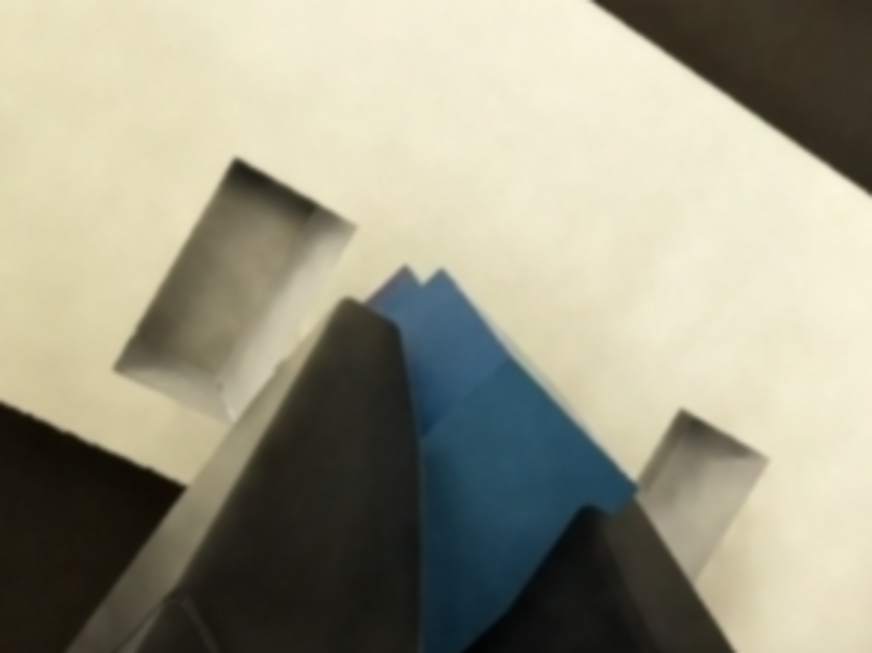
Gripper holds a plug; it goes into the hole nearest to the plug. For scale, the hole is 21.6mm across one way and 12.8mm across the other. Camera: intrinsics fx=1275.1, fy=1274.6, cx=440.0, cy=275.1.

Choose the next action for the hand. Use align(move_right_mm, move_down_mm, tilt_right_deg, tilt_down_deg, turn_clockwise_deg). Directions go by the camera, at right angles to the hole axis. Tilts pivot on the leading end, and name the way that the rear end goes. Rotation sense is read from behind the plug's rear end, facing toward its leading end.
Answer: align(-6.5, -1.3, 4, -4, -16)
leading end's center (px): (360, 372)
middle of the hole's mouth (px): (236, 297)
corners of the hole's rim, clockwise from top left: (234, 156), (358, 226), (238, 430), (111, 370)
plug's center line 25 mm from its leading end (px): (434, 533)
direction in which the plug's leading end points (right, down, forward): [-0.23, -0.30, 0.93]
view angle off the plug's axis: 24°
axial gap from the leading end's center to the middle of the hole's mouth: 0.0202 m
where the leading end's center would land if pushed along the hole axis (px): (309, 306)
